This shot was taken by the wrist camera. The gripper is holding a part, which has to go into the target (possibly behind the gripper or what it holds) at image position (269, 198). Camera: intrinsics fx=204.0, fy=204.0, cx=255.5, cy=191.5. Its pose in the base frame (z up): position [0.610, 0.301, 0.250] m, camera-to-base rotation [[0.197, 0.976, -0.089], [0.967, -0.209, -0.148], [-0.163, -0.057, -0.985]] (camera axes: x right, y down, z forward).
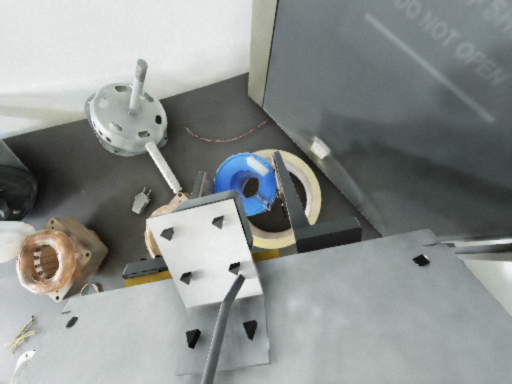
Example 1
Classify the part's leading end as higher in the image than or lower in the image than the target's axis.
higher
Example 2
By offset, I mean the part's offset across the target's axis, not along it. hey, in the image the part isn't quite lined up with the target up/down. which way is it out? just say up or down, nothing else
up
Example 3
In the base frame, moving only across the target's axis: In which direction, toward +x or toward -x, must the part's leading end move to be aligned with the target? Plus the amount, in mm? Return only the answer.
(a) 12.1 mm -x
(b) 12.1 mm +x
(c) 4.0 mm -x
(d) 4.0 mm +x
b
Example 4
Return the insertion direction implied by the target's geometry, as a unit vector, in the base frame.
[0.00, 0.00, -1.00]
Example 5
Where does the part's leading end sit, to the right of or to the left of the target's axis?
left
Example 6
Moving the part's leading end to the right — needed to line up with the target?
yes
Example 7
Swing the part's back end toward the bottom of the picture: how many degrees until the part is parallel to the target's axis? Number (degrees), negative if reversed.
1
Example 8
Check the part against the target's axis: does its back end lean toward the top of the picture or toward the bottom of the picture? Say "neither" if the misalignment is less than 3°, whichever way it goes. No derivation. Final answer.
neither
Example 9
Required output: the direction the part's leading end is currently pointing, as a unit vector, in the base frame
[0.01, -0.02, -1.00]
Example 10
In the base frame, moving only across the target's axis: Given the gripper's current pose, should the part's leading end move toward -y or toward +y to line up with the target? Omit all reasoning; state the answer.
+y
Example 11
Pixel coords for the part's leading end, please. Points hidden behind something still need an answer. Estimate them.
[253, 189]
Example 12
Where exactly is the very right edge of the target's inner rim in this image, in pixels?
[311, 198]
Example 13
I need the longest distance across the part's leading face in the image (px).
50
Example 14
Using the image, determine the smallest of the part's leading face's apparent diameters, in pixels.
49
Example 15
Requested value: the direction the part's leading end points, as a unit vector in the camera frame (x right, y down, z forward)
[0.15, 0.07, 0.99]
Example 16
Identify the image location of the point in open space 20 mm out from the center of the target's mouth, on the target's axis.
[267, 197]
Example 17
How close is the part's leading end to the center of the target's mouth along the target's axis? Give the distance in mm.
Can't tell exactly from nearly end-on: about 0 to 8 mm. A look from the side would help.
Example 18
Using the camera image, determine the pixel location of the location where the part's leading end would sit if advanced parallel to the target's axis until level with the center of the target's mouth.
[253, 189]
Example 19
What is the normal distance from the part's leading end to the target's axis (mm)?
18.2
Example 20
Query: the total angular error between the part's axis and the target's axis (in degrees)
1
